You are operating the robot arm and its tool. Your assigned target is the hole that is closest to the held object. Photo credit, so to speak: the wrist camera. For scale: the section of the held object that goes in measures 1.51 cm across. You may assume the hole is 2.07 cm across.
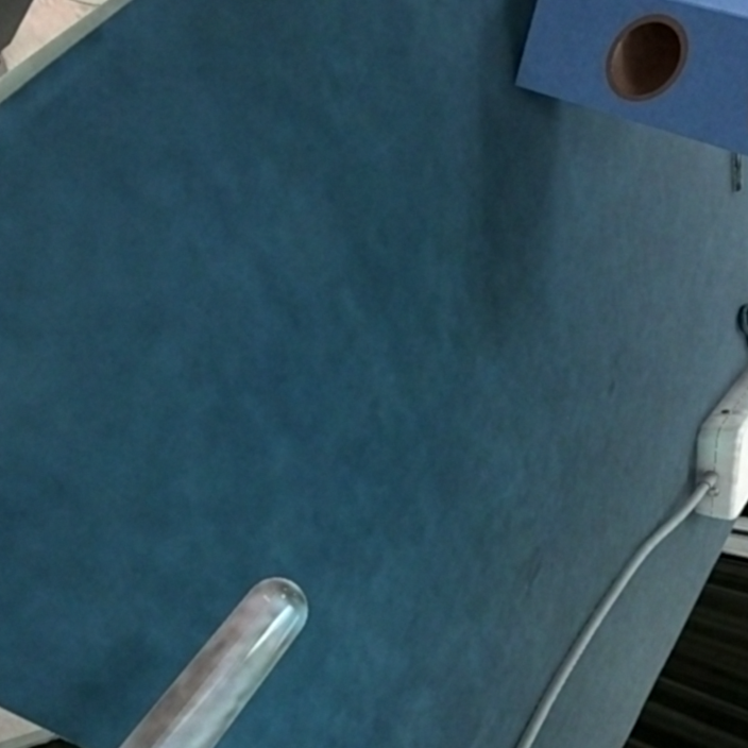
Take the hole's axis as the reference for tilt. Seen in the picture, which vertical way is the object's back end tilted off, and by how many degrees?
Up, 15°

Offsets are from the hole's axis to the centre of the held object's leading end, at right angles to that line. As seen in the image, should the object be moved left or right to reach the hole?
Left

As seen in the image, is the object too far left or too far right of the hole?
Too far right

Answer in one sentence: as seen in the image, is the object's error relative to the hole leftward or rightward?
Its error is rightward.
